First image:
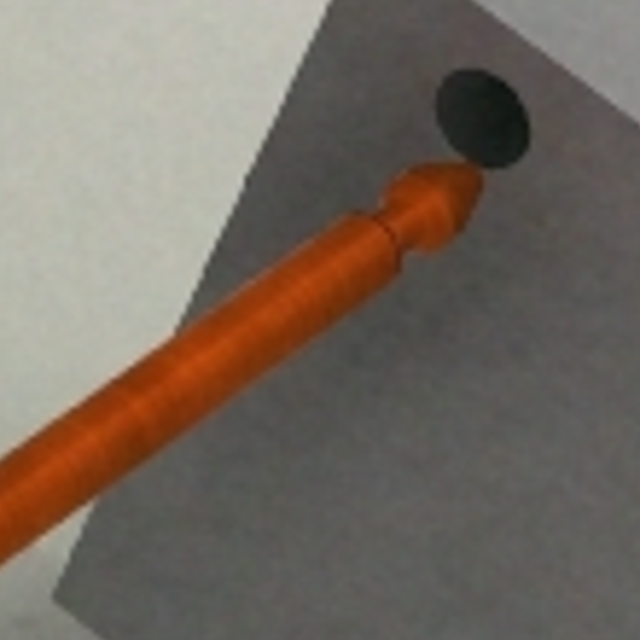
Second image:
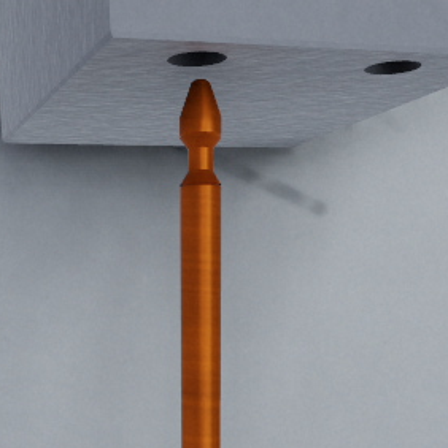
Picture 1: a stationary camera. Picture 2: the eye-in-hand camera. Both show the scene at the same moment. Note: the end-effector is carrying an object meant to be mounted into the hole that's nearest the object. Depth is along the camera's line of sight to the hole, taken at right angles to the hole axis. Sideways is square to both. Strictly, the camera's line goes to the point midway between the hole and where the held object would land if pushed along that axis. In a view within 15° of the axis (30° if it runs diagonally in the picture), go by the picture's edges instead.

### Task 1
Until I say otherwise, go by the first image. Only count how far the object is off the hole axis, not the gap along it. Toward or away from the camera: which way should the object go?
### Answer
Toward the camera
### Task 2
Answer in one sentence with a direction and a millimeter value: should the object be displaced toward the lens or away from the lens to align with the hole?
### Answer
It should be displaced 2 mm toward the lens.
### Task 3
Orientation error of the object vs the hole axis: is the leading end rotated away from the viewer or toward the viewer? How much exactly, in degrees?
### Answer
0°
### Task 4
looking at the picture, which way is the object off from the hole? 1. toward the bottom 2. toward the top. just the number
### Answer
1
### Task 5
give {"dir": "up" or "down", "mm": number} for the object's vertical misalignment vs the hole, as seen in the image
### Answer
{"dir": "down", "mm": 2}
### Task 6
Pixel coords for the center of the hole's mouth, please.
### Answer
(482, 118)
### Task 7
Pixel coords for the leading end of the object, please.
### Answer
(471, 175)
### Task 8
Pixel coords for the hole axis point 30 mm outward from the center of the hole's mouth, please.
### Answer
(211, 330)
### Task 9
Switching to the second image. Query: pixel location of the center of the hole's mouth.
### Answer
(196, 59)
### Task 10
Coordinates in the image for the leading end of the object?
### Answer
(200, 80)
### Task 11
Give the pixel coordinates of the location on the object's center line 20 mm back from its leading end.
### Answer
(200, 259)
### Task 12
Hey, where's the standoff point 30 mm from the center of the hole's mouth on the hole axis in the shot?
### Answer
(204, 331)
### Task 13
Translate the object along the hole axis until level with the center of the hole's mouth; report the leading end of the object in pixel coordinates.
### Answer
(200, 65)
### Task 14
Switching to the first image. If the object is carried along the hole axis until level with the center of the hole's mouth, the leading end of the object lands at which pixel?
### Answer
(485, 164)
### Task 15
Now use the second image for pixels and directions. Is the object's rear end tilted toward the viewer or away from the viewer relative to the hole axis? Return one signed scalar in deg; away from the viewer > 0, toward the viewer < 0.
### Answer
-1
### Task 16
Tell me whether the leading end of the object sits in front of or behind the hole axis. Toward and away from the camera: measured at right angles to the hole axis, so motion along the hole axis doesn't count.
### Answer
behind
